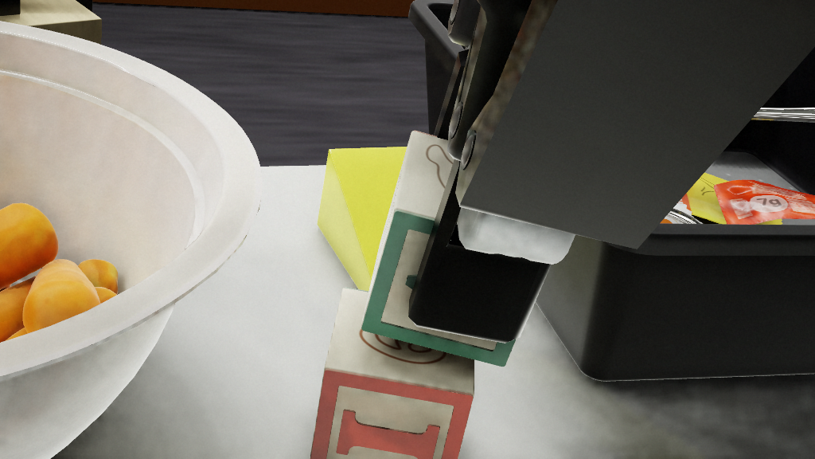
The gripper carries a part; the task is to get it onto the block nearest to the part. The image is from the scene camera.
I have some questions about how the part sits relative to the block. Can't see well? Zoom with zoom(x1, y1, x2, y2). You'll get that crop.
zoom(220, 99, 580, 459)
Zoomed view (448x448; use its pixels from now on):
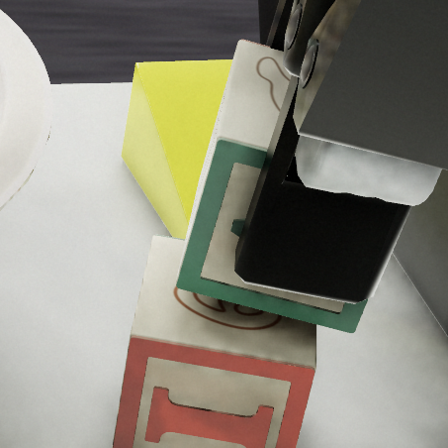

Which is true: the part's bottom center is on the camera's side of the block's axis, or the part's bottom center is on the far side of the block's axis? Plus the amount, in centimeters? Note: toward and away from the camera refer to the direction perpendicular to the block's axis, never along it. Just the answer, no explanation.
0.63 cm to the far side

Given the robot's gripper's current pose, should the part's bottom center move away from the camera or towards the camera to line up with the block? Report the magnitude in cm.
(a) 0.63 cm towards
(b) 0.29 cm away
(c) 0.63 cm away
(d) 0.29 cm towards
a

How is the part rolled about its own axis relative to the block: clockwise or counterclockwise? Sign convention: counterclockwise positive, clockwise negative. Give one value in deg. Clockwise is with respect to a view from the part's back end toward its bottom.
-1.3

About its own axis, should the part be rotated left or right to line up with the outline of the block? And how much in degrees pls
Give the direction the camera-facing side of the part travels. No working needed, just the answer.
1.3° right

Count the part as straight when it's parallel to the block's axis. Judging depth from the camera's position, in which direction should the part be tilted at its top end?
Away from the camera's position

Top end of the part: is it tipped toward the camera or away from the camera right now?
toward

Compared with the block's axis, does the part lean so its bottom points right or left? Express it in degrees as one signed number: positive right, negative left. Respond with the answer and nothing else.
-4.9

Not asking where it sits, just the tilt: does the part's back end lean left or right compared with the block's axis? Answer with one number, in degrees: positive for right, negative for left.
+4.9

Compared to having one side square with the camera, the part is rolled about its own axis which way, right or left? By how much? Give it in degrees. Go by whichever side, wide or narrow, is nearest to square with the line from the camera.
7.0° right
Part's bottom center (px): (272, 252)
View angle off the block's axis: 55.4°
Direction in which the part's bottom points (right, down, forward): [-0.24, 0.79, 0.56]
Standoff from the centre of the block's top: 0.61 cm
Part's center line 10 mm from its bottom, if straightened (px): (283, 202)
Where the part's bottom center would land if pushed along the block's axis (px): (265, 282)
